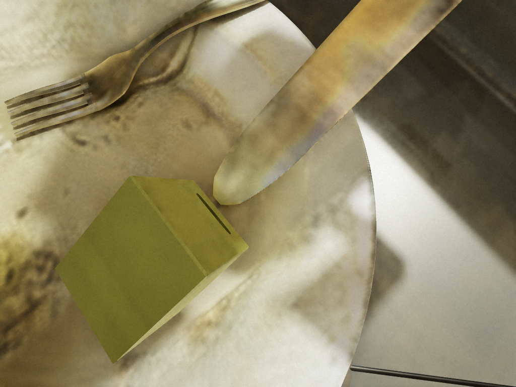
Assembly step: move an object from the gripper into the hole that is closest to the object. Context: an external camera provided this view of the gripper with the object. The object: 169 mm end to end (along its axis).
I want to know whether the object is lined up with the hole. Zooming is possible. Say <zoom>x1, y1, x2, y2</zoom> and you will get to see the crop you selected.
<zoom>120, 10, 380, 270</zoom>
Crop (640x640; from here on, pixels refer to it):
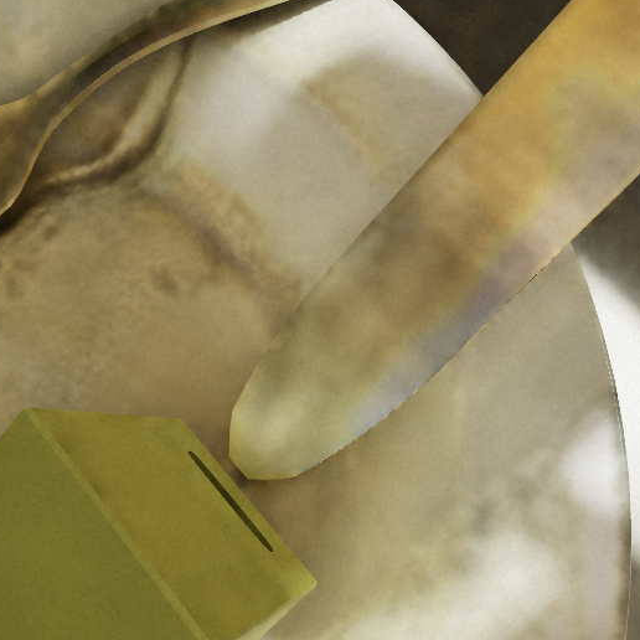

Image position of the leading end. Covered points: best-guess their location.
[238, 467]

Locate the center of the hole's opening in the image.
[230, 500]

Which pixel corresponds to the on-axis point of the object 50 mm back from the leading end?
[551, 148]

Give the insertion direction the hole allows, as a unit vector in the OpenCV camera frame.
[-0.69, 0.68, 0.23]

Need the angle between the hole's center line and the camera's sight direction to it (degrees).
66°

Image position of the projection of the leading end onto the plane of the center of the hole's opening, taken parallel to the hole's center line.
[202, 504]

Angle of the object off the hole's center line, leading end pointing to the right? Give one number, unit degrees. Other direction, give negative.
-1

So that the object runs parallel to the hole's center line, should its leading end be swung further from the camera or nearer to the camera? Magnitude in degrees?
nearer, 1°

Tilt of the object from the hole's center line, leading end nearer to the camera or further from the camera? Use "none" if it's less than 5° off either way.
none

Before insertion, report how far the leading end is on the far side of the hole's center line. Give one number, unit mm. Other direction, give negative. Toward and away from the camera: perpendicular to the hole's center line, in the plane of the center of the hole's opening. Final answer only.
-7

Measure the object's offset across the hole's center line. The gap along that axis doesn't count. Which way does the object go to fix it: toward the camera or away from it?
Away from the camera, 7 mm.
